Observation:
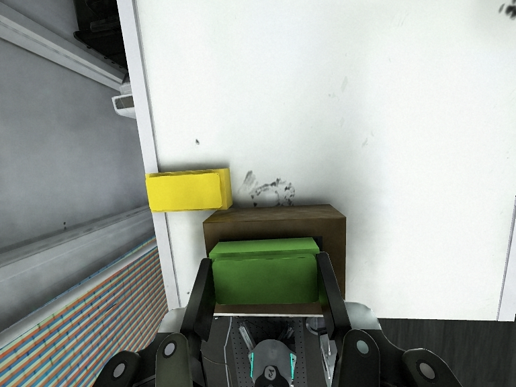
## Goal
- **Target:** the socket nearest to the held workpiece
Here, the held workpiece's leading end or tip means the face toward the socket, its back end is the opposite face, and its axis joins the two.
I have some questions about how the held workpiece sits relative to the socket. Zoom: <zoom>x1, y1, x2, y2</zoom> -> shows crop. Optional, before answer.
<zoom>160, 177, 370, 387</zoom>
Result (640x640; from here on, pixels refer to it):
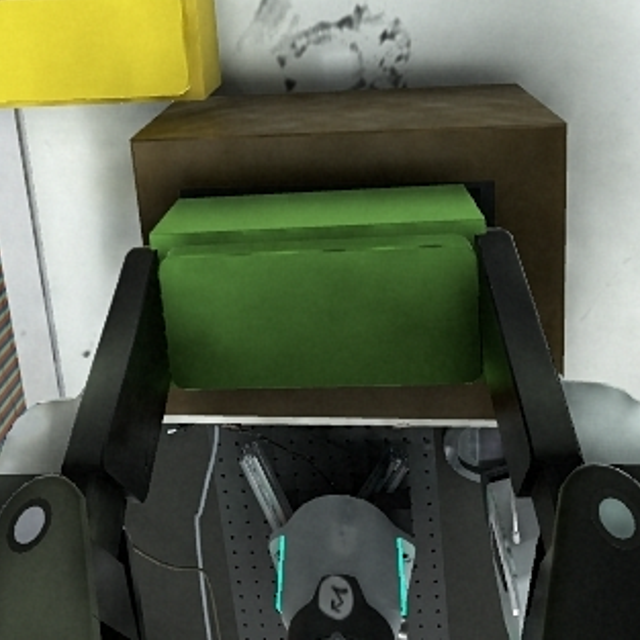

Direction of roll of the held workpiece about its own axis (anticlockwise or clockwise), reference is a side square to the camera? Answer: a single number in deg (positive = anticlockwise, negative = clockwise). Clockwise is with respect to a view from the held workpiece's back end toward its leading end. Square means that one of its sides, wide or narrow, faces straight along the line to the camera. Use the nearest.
9

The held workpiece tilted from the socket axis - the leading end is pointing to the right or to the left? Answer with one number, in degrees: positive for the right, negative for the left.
0

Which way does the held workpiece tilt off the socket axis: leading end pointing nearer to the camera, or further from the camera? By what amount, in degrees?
further, 5°

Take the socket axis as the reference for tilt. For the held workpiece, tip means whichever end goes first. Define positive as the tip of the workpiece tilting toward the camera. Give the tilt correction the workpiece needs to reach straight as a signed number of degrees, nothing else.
5

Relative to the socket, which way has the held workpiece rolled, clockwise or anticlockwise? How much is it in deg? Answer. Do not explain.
anticlockwise, 1°

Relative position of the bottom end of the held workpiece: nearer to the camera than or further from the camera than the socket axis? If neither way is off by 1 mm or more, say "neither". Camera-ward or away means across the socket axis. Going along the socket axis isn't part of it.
neither

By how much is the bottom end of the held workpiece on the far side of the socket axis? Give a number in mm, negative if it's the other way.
-1

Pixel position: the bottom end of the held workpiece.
(323, 259)

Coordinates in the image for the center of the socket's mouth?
(337, 257)

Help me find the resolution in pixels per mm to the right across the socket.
4.4

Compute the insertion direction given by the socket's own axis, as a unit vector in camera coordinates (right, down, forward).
[0.09, -0.17, 0.98]

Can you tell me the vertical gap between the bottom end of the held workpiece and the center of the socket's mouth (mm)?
2 mm

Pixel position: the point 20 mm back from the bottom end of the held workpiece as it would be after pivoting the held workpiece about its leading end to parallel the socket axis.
(318, 316)

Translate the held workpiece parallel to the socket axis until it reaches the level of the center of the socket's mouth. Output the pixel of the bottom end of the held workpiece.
(323, 254)
